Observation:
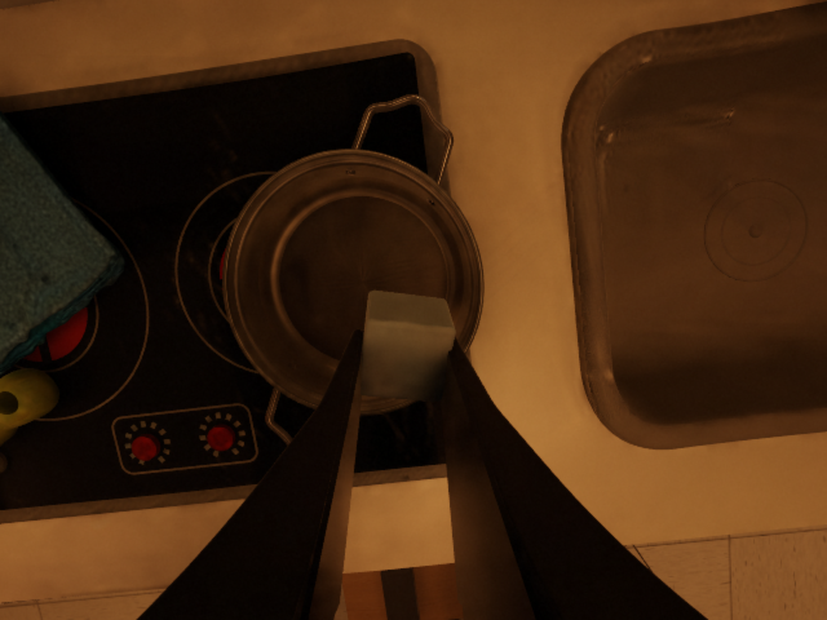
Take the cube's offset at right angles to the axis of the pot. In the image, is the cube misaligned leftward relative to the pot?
No
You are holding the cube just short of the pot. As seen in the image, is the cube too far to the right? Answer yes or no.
Yes
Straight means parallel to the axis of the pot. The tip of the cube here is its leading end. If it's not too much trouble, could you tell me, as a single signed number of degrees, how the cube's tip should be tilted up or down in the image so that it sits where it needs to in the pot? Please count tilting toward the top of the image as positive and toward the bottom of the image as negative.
-16°
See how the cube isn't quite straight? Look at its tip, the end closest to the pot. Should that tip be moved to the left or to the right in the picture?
Right
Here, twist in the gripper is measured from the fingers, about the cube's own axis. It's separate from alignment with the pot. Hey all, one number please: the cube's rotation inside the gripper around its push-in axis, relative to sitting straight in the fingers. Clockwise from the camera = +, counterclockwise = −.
5°
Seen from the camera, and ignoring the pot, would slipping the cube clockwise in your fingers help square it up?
No
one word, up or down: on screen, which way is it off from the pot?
down
